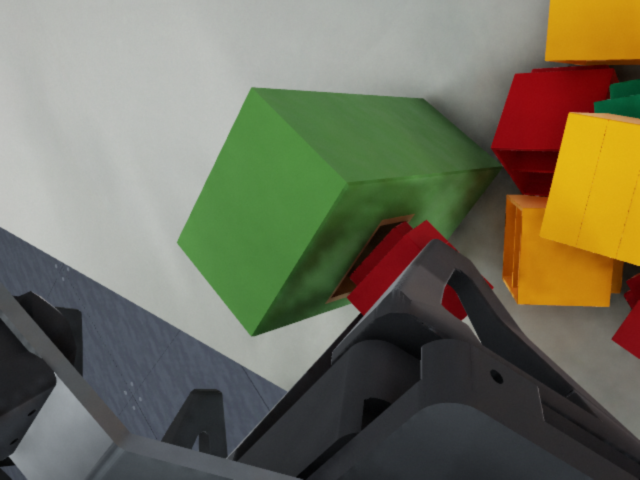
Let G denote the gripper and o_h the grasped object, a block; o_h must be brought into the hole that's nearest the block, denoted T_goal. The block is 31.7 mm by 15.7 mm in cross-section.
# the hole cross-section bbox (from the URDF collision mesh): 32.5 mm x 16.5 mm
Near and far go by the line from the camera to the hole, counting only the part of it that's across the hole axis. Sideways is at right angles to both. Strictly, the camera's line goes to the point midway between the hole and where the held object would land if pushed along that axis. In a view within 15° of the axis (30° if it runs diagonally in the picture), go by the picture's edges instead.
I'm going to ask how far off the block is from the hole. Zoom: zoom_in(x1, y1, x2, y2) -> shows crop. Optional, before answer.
zoom_in(270, 140, 490, 360)
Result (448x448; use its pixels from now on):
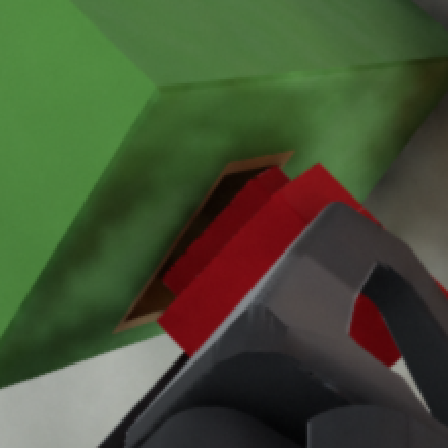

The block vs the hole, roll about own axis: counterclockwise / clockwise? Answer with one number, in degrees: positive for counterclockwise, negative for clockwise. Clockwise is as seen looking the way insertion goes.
2.1

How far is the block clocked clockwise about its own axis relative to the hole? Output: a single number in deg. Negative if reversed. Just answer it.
-2.1

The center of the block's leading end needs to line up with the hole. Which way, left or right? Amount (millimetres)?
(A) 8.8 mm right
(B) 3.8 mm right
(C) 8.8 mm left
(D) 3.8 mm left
D

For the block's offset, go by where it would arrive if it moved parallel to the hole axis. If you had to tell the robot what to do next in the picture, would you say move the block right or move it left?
I'd say move it left.

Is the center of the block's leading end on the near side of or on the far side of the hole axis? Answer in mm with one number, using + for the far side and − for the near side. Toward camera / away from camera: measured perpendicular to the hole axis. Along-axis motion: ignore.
-10.9

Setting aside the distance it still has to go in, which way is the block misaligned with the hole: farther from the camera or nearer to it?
Nearer

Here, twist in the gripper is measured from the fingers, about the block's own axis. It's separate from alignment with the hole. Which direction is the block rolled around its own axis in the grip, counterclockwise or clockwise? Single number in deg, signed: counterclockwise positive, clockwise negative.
3.6

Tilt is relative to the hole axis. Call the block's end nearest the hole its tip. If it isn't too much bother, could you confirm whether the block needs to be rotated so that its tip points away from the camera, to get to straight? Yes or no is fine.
Yes
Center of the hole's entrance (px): (202, 243)
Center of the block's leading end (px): (215, 221)
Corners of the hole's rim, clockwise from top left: (224, 174), (282, 163), (183, 303), (124, 321)
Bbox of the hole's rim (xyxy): [124, 163, 282, 321]
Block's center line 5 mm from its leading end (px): (238, 245)
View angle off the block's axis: 83.9°
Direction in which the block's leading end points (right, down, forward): [-0.68, -0.71, 0.17]
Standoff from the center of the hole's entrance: 2.9 mm
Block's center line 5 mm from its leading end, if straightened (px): (237, 244)
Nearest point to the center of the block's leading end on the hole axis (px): (214, 255)
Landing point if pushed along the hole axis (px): (203, 209)
